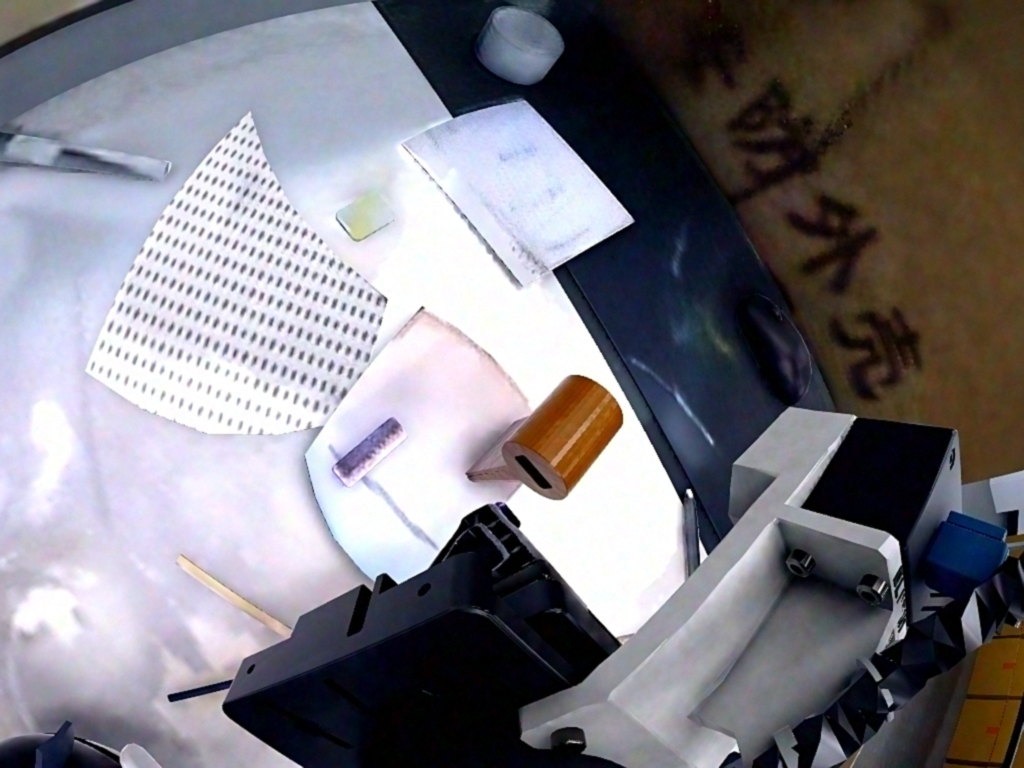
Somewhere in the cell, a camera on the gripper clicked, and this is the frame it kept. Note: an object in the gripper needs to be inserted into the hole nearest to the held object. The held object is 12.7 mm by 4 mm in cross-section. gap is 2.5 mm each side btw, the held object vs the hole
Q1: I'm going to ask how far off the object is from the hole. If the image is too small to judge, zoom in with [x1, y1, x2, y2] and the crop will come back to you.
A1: [480, 420, 610, 550]
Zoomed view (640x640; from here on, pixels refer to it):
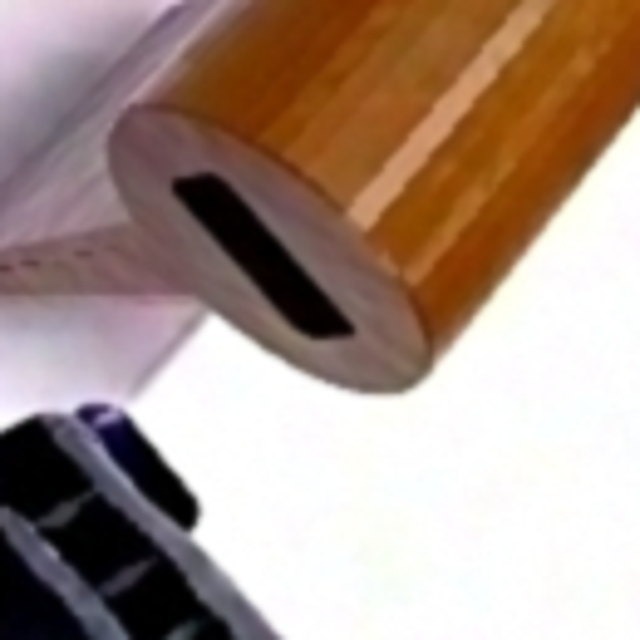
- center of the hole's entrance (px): (262, 258)
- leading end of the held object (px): (151, 451)
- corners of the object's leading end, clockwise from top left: (88, 390), (117, 395), (213, 511), (184, 504)
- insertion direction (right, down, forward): [0.62, -0.62, 0.48]
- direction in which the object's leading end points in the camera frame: [0.62, -0.62, 0.47]
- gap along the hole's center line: 19 mm
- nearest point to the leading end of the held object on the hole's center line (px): (110, 431)
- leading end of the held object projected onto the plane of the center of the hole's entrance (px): (303, 274)

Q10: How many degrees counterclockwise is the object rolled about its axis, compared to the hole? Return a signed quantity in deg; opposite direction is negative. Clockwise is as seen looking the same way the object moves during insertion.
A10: -8

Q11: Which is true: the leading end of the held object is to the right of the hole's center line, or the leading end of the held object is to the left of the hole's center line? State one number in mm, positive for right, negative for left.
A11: 3

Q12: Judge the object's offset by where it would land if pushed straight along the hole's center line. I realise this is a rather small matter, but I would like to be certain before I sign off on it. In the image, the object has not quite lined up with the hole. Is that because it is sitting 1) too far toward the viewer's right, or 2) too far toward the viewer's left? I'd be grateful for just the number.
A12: 1

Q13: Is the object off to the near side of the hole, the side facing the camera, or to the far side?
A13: near
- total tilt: 0°
